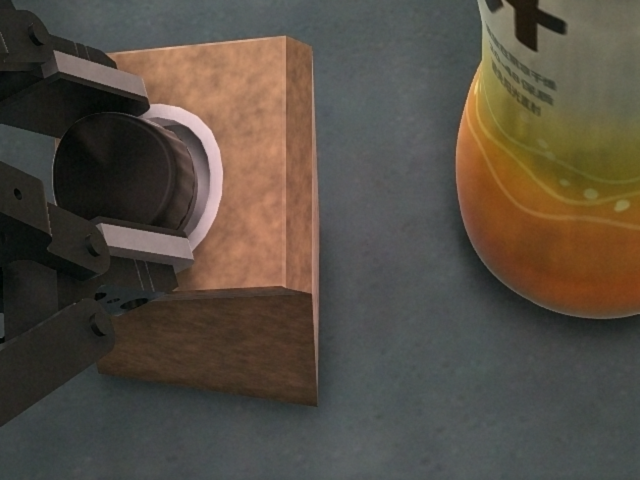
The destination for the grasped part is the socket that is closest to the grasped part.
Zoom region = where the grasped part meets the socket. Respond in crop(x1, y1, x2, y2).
crop(0, 50, 300, 350)
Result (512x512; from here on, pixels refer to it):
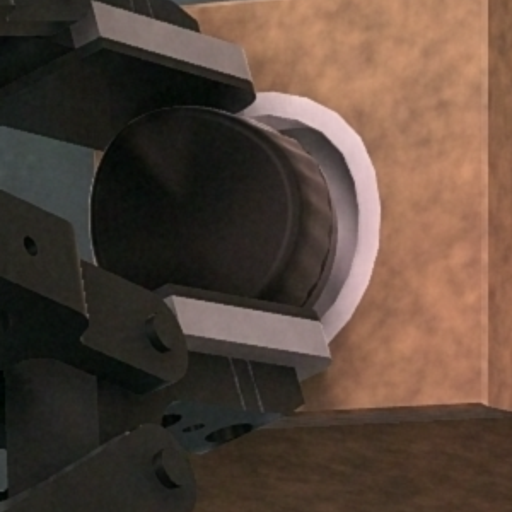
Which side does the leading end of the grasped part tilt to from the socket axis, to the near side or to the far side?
Far side
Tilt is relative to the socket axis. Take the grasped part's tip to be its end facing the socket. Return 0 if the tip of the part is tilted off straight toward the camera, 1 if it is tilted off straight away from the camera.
1
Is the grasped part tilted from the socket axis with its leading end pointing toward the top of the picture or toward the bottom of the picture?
Down
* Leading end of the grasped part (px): x=228, y=240
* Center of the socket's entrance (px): x=251, y=232
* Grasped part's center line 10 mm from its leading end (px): x=203, y=224
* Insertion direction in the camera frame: [0.43, 0.11, 0.90]
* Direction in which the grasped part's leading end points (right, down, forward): [0.25, 0.18, 0.95]
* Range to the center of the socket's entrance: 56.3 cm
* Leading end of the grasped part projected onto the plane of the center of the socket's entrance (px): x=251, y=245
